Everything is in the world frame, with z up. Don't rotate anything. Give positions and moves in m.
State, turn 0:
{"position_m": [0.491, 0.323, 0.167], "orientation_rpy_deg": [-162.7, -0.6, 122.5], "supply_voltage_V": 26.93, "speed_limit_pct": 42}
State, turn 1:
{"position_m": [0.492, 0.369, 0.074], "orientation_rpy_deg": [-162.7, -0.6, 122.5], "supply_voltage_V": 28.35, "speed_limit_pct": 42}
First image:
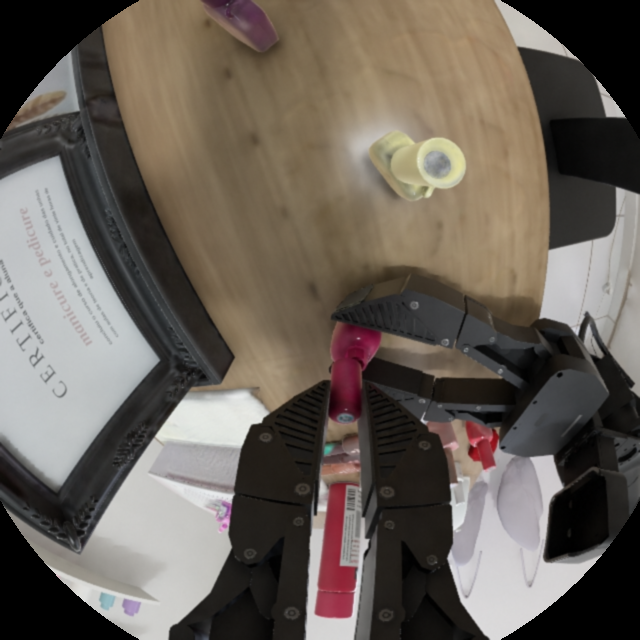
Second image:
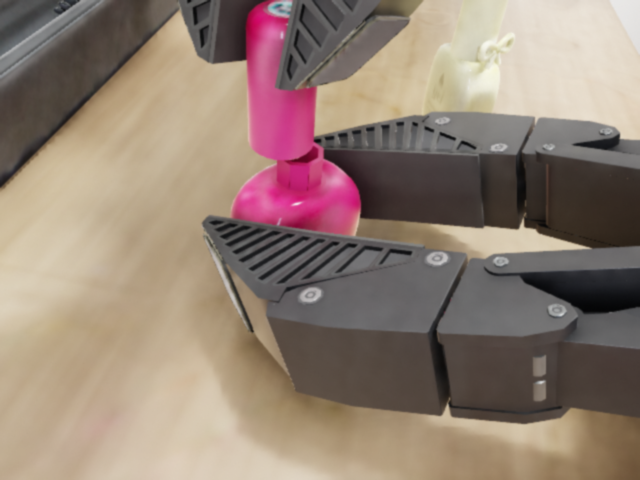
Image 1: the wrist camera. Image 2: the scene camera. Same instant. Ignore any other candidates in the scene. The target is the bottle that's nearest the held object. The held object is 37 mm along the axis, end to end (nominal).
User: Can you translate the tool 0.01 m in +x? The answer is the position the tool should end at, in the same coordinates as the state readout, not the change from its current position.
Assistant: [0.502, 0.369, 0.074]

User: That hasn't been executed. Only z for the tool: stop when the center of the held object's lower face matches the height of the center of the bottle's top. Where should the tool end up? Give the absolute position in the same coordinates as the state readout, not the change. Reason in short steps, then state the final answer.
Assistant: Now at [0.492, 0.369, 0.074]
Move by [0.000, 0.000, -0.002]
x: 0.492 + 0.000 = 0.492
y: 0.369 + 0.000 = 0.369
z: 0.074 - 0.002 = 0.072
Final answer: [0.492, 0.369, 0.072]
